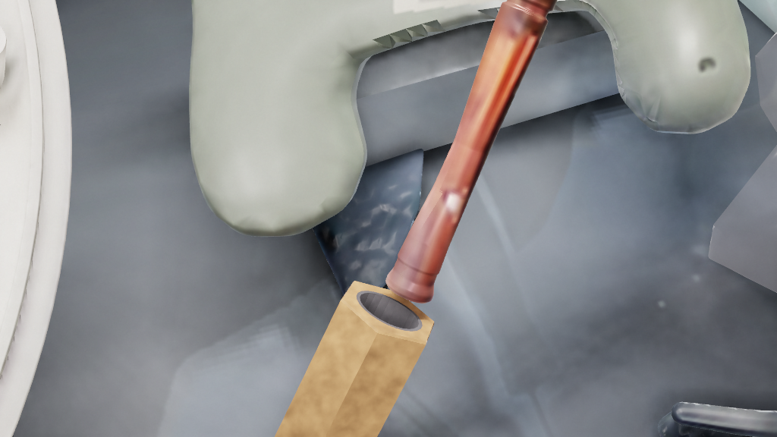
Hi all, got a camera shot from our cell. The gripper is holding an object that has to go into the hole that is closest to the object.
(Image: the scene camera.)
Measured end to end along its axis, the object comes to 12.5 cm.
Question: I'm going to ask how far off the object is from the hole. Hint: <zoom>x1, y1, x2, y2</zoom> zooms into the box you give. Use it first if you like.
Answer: <zoom>290, 100, 550, 360</zoom>
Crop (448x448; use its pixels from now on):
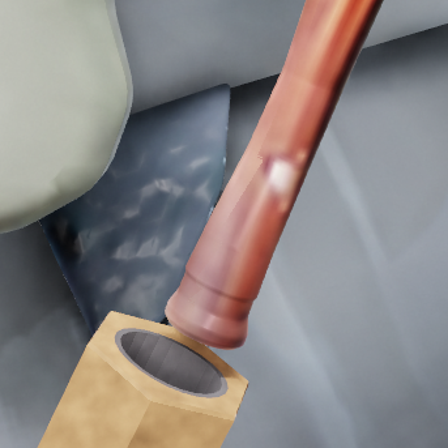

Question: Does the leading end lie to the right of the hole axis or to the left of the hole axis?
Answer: right

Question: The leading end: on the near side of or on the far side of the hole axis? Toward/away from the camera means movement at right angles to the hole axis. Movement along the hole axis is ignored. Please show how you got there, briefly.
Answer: Leading end at [201, 334], hole at [171, 362]
Gap along the axis ≈ 3.6 mm
Pushed straight in, it lands at [190, 356]
Its miss has a component of 13.2 px to the far side
Scale that way ≈ 3.01 px/mm
Offset = 13.2 / 3.01 = 4.4 mm
=> far side

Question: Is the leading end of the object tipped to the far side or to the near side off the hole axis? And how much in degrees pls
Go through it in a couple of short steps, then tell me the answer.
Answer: Leading end at [201, 334]
30 mm back along its center line: [283, 136]
If it were straight, that would be at [298, 143]
The difference has a component of 0.1 px to the far side
At about 2.06 px/mm, that's 0.1 / 2.06 = 0.0 mm
Its tail end leans asin(0.0 / 30) = 0° that way
=> 0 degrees

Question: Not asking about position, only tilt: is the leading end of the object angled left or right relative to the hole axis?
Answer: right

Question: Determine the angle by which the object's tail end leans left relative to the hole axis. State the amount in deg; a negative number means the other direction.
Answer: 4
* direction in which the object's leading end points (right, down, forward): [-0.35, 0.88, 0.32]
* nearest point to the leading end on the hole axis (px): [182, 339]
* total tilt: 4 degrees
